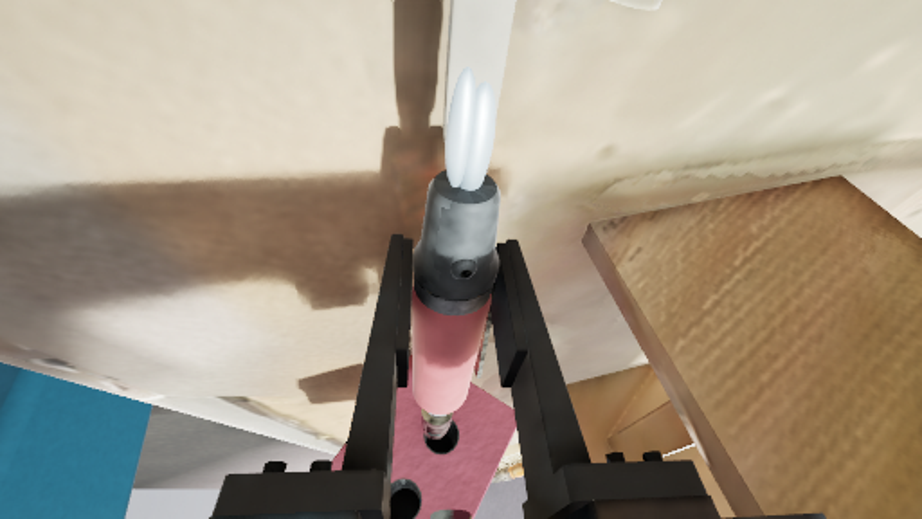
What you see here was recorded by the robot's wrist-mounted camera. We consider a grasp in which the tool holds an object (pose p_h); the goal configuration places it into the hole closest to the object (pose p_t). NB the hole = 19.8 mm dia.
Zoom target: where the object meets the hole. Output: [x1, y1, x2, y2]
[330, 320, 520, 510]
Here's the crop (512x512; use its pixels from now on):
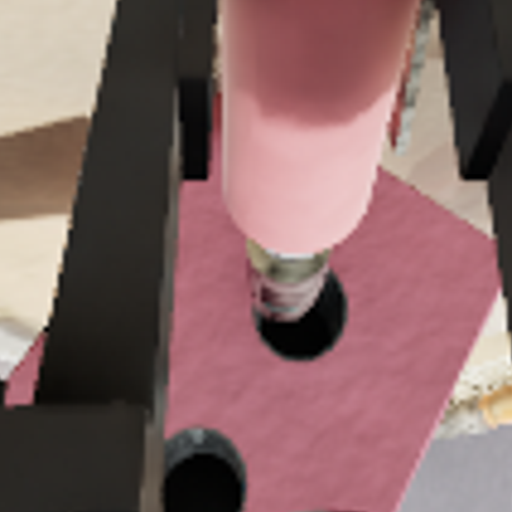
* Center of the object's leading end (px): [283, 286]
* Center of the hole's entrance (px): [300, 308]
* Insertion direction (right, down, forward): [-0.09, 0.61, 0.79]
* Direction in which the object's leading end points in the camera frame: [-0.10, 0.70, 0.70]
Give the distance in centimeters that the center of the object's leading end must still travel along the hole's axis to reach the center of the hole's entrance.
Can't tell exactly when looking along the axis: roughly 0.50 to 3.10 cm. A look from the side would help.
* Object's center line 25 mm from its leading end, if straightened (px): [288, 254]
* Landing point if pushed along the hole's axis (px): [282, 296]
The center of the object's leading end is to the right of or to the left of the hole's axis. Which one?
Left
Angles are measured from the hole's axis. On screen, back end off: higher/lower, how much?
Higher, 7°
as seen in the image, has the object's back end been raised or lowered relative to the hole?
it's been raised.
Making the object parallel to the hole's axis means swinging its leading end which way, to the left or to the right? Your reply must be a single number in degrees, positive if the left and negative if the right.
0
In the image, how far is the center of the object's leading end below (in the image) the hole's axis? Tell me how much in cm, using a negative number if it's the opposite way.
-0.24
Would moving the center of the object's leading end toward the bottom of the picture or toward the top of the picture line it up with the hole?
Down
